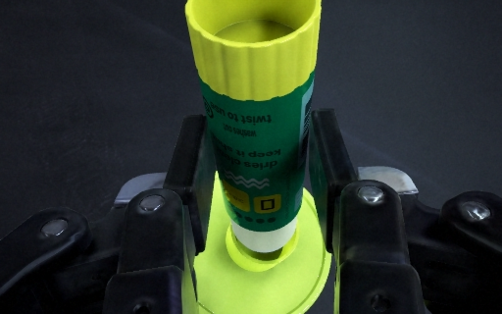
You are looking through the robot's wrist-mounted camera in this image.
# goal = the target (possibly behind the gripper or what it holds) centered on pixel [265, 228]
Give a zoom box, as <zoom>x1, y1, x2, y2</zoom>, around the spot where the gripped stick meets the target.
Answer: <zoom>220, 34, 500, 314</zoom>
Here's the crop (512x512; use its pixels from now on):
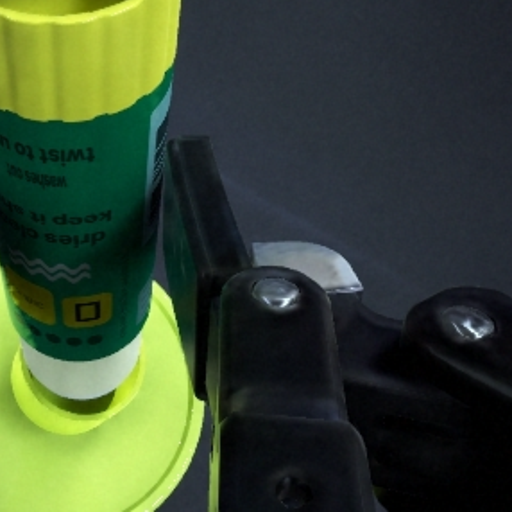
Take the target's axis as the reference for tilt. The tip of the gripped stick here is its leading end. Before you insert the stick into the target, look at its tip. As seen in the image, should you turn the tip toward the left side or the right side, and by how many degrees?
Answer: The left side, 10 degrees
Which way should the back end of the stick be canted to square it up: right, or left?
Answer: It should be canted right.
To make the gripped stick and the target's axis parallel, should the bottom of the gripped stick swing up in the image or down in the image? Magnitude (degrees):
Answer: up, 14°
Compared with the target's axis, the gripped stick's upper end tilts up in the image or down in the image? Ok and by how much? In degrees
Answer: up, 14°
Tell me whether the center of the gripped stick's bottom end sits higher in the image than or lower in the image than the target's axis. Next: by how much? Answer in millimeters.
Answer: 0 mm
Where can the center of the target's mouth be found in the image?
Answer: (83, 356)
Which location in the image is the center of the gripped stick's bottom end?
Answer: (81, 350)
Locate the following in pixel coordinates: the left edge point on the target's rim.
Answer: (25, 354)
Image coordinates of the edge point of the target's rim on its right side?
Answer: (140, 357)
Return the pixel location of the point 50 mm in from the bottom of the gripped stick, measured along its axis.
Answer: (75, 225)
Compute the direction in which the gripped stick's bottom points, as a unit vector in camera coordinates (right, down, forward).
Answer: [0.05, 0.58, 0.81]
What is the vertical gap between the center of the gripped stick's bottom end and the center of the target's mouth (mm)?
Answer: 6 mm
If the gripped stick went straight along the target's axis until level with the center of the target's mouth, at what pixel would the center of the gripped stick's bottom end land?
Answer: (77, 356)
